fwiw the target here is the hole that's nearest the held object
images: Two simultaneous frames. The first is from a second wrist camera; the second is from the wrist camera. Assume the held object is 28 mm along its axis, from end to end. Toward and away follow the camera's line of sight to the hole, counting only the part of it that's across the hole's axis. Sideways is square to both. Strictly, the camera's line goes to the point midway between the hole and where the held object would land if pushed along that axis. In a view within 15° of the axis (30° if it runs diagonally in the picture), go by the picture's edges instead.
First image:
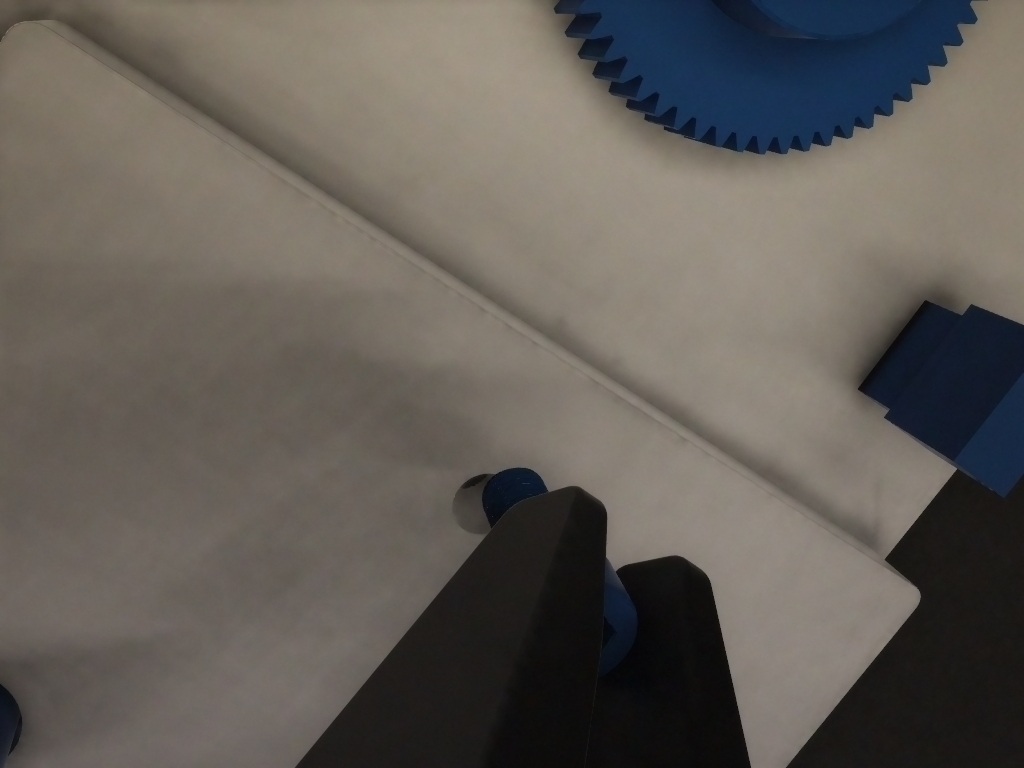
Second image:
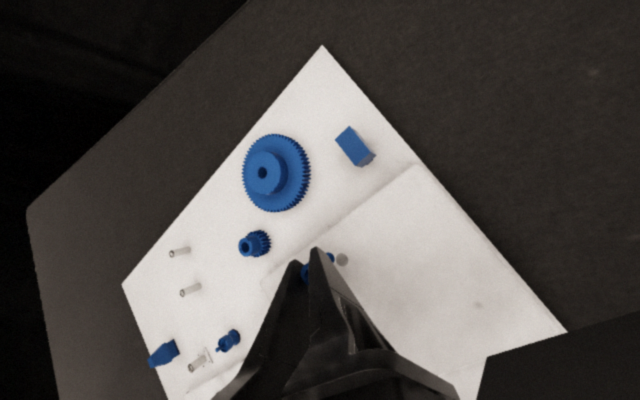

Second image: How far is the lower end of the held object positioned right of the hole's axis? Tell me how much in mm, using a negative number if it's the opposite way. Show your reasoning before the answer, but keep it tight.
Leading end at x=328, y=258, hole at x=341, y=259
Gap along the axis ≈ 9.1 mm
Pushed straight in, it lands at x=334, y=254
Its miss has a component of 7.6 px left
Scale that way ≈ 1.38 px/mm
Offset = 7.6 / 1.38 = 5.5 mm
Answer: -5.5
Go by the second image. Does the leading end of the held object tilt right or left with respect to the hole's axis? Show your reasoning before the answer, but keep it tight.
Leading end at x=328, y=258
10 mm back along its center line: x=323, y=263
If it were straight, that would be at x=322, y=262
The difference has a component of 0.8 px right
At about 1.5 px/mm, that's 0.8 / 1.5 = 0.5 mm
Its tail end leans asin(0.5 / 10) = 3° that way, so its leading end points left
Answer: Left
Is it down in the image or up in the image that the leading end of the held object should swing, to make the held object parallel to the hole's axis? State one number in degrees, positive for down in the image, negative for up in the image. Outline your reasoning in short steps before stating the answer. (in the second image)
Leading end at x=328, y=258
10 mm back along its center line: x=323, y=263
If it were straight, that would be at x=322, y=262
The difference has a component of 0.7 px down in the image
At about 1.61 px/mm, that's 0.7 / 1.61 = 0.4 mm
Its tail end leans asin(0.4 / 10) = 2° that way, so its leading end points up in the image
Answer: 2
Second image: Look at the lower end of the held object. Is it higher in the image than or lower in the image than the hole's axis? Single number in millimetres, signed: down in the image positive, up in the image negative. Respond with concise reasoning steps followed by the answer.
Leading end at x=328, y=258, hole at x=341, y=259
Gap along the axis ≈ 9.1 mm
Pushed straight in, it lands at x=334, y=254
Its miss has a component of 4.3 px up in the image
Scale that way ≈ 1.45 px/mm
Offset = 4.3 / 1.45 = 3.0 mm
Answer: -3.0
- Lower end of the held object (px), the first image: x=512, y=493
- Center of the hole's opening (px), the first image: x=485, y=504
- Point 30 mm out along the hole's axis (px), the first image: x=551, y=633
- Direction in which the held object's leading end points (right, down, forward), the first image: [-0.23, -0.41, 0.88]
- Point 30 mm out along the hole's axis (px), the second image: x=322, y=275
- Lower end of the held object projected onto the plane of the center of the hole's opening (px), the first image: x=494, y=462
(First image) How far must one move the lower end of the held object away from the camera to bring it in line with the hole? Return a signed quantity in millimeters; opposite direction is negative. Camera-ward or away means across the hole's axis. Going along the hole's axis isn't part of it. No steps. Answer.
4.9
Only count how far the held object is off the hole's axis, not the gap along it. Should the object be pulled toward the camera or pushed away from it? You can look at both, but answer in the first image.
pushed
